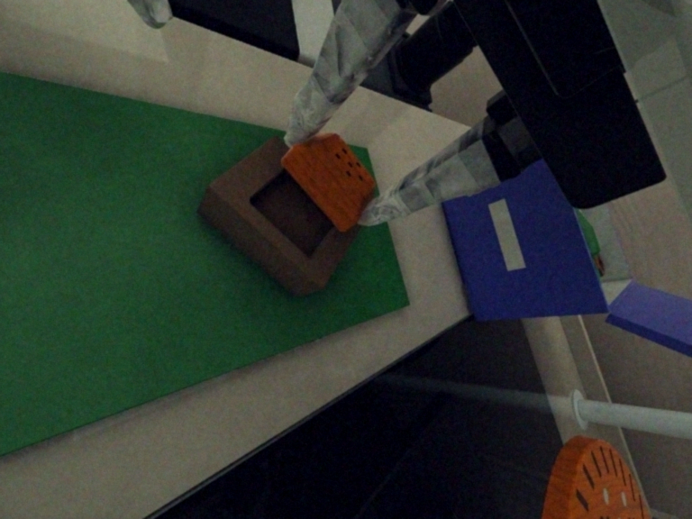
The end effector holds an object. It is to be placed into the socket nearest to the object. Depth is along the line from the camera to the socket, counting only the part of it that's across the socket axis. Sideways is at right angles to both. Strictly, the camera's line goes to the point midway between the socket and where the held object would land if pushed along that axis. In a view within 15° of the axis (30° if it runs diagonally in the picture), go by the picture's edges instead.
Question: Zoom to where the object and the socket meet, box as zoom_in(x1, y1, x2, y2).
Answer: zoom_in(190, 80, 400, 290)
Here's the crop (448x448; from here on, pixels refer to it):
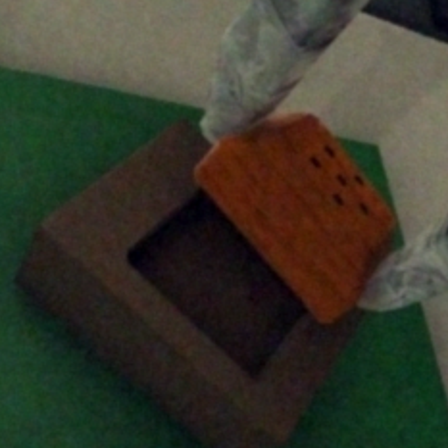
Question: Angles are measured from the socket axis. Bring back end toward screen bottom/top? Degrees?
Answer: Toward screen bottom, 2°
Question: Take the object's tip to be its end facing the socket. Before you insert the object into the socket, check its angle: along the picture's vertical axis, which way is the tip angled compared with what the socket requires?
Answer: Down
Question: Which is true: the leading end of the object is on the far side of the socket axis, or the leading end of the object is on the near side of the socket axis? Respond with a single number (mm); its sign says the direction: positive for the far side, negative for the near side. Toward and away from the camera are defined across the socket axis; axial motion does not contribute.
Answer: 10.4
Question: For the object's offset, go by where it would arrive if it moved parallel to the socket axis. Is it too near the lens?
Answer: No
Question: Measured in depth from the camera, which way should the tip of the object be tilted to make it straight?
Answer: Away from the camera
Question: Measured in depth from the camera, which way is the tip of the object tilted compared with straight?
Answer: Toward the camera
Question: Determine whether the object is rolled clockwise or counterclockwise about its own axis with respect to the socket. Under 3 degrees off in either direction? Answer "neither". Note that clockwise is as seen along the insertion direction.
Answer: clockwise
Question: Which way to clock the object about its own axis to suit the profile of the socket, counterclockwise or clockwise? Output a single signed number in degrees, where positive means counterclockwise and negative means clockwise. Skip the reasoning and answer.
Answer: 5
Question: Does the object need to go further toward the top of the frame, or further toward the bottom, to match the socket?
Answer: Further toward the bottom
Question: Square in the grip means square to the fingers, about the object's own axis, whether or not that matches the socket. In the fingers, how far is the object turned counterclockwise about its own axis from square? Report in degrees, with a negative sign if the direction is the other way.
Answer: -1
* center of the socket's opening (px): (236, 279)
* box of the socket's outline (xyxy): [120, 175, 327, 388]
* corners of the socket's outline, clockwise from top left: (120, 256), (211, 175), (327, 297), (262, 388)
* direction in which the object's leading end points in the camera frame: [-0.69, 0.42, 0.59]
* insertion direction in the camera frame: [-0.59, 0.24, 0.77]
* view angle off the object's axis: 59 degrees
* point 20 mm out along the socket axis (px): (276, 245)
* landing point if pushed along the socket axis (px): (257, 255)
